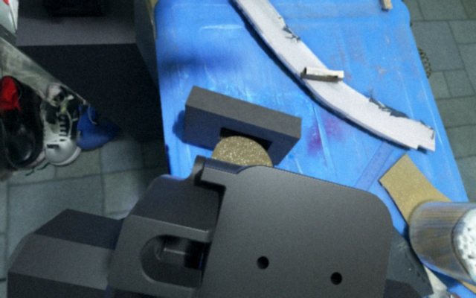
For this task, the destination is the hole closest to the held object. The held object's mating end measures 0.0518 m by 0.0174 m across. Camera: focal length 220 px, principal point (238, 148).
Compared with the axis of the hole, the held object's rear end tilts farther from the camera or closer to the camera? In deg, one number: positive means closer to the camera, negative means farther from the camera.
+4
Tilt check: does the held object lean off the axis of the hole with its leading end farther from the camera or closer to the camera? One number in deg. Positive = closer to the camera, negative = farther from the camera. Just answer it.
-4
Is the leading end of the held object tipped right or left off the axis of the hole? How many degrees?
0°
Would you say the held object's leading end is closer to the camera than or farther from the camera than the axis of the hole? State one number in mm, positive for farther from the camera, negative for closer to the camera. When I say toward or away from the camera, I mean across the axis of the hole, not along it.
-1.6
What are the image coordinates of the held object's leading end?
(244, 142)
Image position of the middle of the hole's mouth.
(244, 140)
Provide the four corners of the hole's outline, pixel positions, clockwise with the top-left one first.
(221, 126), (273, 141), (266, 152), (218, 138)
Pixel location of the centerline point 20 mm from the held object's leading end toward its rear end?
(241, 157)
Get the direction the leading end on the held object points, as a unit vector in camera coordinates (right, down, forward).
[0.17, -0.78, 0.60]
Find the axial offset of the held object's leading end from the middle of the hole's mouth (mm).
3.9 mm
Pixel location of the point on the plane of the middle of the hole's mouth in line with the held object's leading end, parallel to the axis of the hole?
(244, 139)
